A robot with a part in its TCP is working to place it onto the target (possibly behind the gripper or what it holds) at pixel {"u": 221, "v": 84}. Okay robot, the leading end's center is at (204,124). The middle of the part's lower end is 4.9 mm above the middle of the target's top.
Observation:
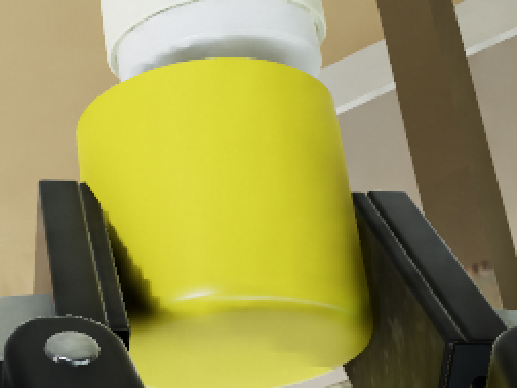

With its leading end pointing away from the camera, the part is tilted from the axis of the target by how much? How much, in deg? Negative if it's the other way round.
4
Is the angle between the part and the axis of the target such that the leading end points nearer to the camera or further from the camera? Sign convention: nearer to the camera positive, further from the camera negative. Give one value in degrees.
-4
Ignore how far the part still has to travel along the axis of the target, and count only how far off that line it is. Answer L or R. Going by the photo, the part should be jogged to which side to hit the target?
R
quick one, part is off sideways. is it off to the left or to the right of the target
to the left
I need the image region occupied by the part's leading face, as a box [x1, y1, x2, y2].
[77, 55, 334, 182]
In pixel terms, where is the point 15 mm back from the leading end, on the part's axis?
(219,235)
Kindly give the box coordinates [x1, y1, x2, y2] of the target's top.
[122, 36, 322, 126]
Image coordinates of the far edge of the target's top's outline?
(227,125)
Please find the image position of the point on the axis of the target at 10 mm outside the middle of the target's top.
(233,158)
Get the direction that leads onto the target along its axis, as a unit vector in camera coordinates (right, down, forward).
[-0.05, -0.89, 0.45]
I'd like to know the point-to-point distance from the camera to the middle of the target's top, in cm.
17.3 cm
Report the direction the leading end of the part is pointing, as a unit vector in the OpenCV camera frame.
[-0.02, -0.86, 0.51]
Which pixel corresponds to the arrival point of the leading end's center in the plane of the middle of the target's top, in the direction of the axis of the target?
(198,88)
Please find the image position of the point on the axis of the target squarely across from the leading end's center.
(227,120)
